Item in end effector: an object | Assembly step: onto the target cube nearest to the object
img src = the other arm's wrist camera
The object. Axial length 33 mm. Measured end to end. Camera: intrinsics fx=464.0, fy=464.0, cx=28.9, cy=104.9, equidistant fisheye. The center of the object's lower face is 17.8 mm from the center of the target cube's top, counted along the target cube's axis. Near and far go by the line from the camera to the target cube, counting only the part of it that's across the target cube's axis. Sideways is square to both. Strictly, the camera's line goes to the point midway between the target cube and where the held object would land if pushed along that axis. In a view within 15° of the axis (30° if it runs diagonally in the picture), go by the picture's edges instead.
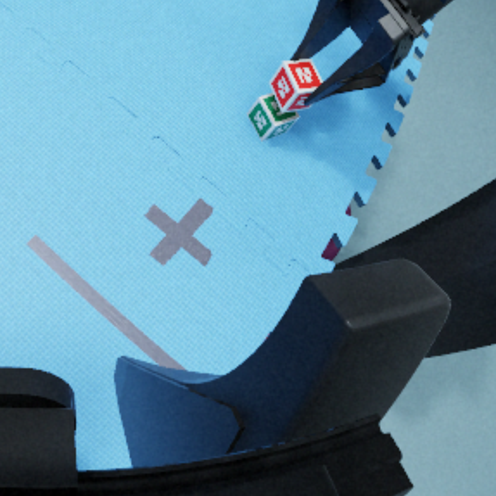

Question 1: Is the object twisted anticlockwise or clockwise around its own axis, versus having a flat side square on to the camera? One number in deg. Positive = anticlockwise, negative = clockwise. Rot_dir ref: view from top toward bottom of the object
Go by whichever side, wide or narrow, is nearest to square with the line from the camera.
-33

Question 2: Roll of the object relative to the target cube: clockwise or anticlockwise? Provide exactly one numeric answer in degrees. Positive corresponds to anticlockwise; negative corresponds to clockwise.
-9

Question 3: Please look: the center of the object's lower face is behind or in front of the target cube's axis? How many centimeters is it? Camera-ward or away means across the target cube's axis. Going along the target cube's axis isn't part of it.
Hard to tell from this view: somewhere between 0.60 cm in front and 0.40 cm behind. A closer look or another angle would help.

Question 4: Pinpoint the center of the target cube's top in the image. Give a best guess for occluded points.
[279, 107]

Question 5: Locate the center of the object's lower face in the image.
[289, 95]

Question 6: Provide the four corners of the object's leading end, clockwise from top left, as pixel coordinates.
[268, 82], [295, 79], [309, 108], [281, 113]

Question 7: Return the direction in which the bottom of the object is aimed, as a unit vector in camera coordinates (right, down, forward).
[0.00, 0.52, 0.85]

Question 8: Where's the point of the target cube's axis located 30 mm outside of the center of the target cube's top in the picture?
[293, 89]

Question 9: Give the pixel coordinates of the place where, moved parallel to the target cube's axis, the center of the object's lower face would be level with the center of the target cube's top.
[280, 105]
